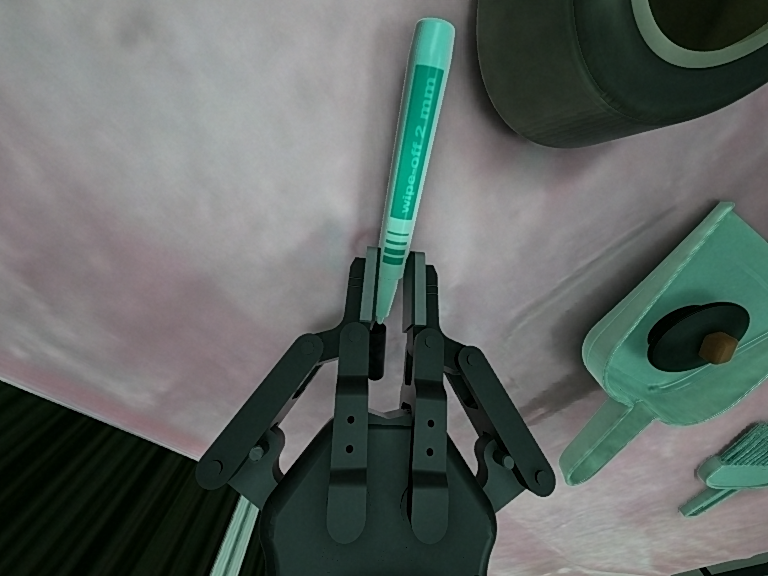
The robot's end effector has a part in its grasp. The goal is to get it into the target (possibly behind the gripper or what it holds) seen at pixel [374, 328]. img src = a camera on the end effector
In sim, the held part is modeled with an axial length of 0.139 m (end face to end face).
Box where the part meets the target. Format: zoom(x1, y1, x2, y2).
zoom(300, 280, 400, 380)
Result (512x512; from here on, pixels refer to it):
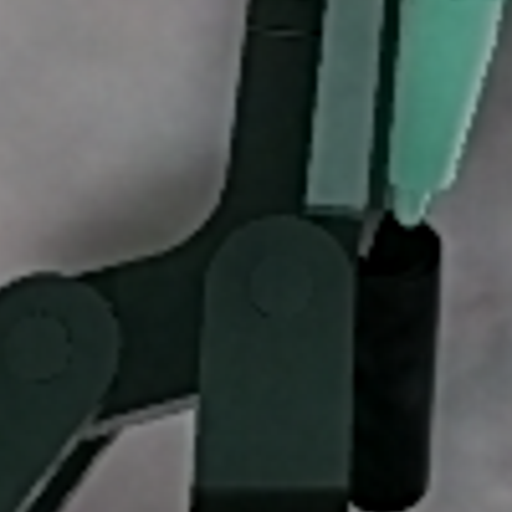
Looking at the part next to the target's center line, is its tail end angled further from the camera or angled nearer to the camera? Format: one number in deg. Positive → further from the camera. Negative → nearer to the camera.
-3
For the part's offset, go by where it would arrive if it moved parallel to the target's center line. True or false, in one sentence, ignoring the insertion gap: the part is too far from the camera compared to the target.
False, it is not too far from the camera.
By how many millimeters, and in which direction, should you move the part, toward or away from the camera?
3.5 mm away from the camera
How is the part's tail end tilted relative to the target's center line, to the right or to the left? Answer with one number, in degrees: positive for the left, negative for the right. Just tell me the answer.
-9
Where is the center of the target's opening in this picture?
(380, 246)
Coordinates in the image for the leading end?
(407, 221)
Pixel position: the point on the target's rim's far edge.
(380, 218)
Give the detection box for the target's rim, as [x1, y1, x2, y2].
[333, 218, 426, 276]
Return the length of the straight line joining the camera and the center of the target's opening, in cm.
17.2 cm
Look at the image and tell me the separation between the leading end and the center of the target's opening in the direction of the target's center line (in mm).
6.6
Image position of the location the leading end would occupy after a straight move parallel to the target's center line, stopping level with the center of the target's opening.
(407, 263)
